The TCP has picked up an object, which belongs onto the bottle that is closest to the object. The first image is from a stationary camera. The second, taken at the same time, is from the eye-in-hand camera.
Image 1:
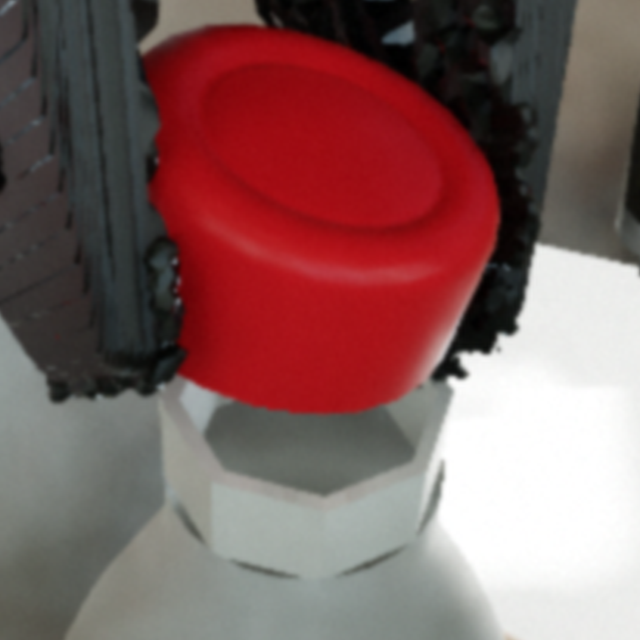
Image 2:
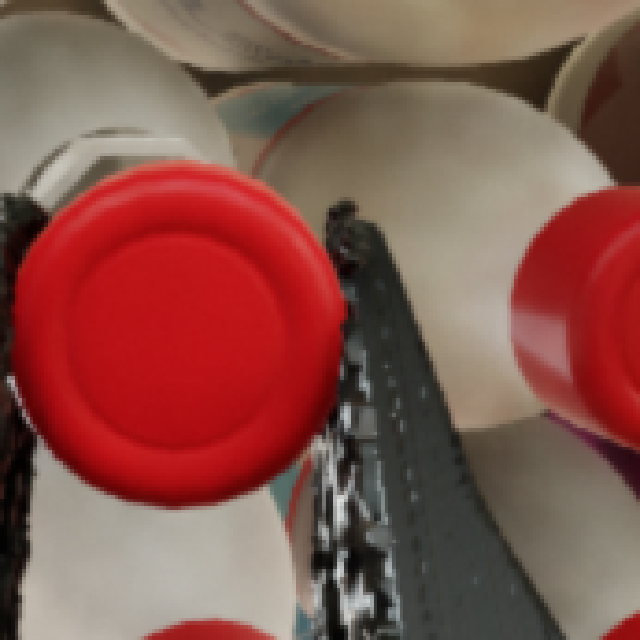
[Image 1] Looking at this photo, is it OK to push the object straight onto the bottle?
No. Swing the object's back end 14 degrees left and 5 degrees to the near side, pivoting on its leading end. Shift the object 3.5 mm right and 3.5 mm to the near side. Then slide it straight on.
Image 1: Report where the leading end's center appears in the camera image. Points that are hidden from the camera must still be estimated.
(274, 276)
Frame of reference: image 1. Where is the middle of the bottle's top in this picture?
(312, 395)
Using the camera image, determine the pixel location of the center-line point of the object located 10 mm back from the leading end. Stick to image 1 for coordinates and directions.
(309, 183)
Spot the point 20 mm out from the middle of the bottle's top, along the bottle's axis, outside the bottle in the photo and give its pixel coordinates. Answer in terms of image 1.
(323, 230)
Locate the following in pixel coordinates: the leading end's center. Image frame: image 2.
(180, 319)
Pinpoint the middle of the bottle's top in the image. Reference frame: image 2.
(142, 254)
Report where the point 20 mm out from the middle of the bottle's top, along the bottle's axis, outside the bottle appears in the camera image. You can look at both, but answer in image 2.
(189, 283)
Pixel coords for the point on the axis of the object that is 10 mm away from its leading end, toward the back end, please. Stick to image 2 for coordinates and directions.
(177, 336)
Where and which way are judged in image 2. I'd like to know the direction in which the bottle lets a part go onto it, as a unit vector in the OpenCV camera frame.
[-0.25, -0.12, 0.96]
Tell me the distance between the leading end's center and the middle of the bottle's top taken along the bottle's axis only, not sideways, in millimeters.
10.8
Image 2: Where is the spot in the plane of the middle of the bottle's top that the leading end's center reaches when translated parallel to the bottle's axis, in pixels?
(155, 301)
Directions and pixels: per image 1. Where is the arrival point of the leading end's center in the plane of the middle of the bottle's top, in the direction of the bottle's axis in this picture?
(272, 360)
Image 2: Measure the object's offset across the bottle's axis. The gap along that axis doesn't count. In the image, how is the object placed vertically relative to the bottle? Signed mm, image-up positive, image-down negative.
-4.7 mm
